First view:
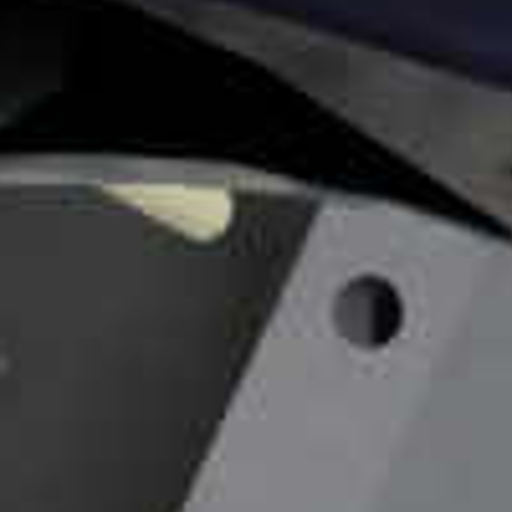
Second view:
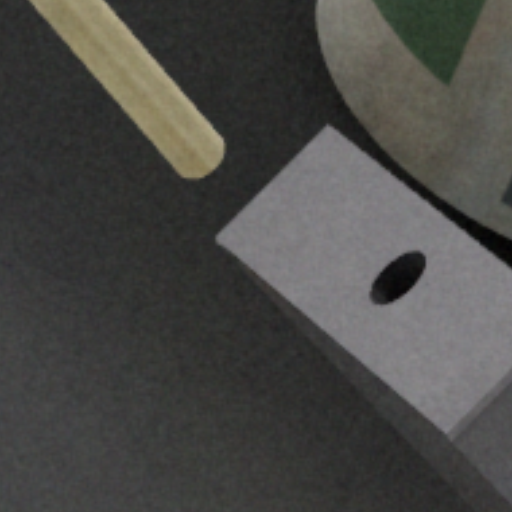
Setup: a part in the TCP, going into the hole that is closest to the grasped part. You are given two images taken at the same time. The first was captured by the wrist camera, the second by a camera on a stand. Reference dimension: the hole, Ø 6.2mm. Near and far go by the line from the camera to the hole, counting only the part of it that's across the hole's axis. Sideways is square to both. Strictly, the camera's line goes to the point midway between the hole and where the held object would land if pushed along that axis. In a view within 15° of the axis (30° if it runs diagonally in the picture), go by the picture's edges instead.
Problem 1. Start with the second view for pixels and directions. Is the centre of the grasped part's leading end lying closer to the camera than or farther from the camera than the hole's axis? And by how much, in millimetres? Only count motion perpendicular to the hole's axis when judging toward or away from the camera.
0.0 mm

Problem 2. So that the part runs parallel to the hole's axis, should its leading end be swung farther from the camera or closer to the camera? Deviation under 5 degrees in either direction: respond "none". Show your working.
If it were straight, the part would be seen about 63° from end-on
It's seen about 61° from end-on
Its back end leans 63 - 61 = 2° closer to the camera, so its leading end points farther from the camera
Final answer: none

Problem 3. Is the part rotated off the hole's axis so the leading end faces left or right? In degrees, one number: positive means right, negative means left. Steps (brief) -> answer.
Leading end at (206, 162)
10 mm back along its center line: (139, 84)
If it were straight, that would be at (133, 86)
The difference has a component of 5.4 px right
At about 11.72 px/mm, that's 5.4 / 11.72 = 0.5 mm
Its back end leans asin(0.5 / 10) = 3° that way, so its leading end points left
Final answer: -3
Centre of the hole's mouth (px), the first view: (367, 312)
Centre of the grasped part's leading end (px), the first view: (207, 211)
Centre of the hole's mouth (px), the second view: (397, 278)
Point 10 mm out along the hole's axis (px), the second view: (327, 204)
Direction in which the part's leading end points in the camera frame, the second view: [0.55, 0.65, 0.53]
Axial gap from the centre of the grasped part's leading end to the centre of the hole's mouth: 21.1 mm
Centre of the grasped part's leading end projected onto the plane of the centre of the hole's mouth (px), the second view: (355, 318)
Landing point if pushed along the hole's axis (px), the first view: (317, 284)
